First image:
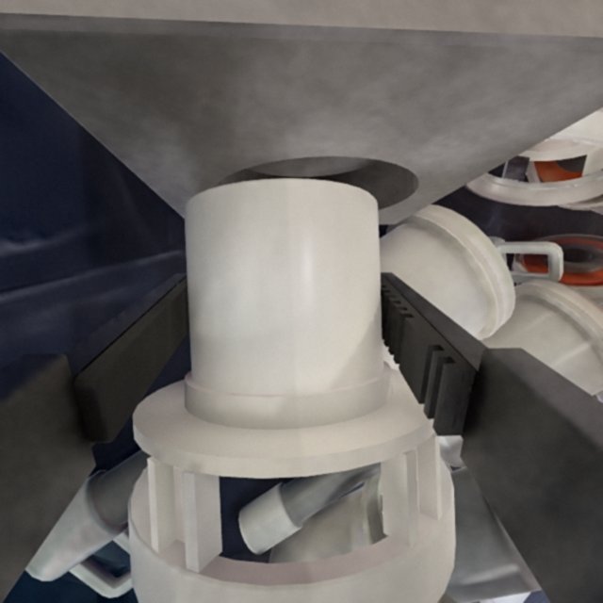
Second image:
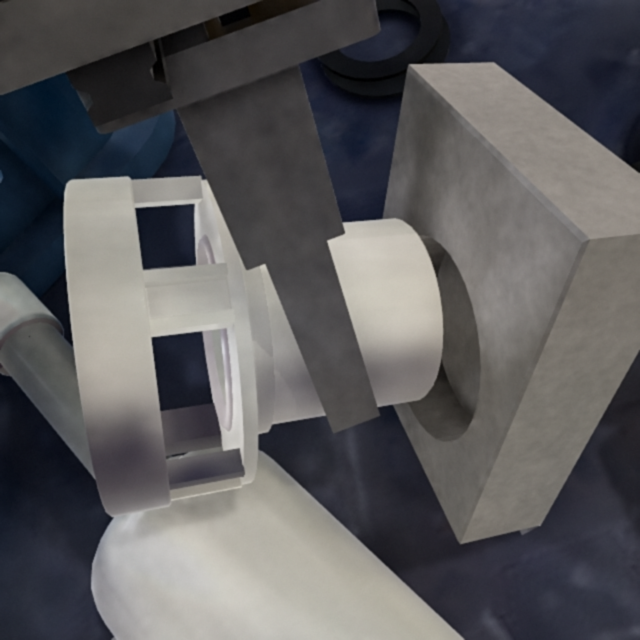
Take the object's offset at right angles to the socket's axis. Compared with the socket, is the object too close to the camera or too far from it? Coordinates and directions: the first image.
Too close
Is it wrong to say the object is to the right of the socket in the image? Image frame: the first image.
Yes
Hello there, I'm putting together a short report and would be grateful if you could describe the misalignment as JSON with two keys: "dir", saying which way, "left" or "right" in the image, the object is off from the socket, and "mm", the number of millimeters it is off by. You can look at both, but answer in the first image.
{"dir": "left", "mm": 9.2}
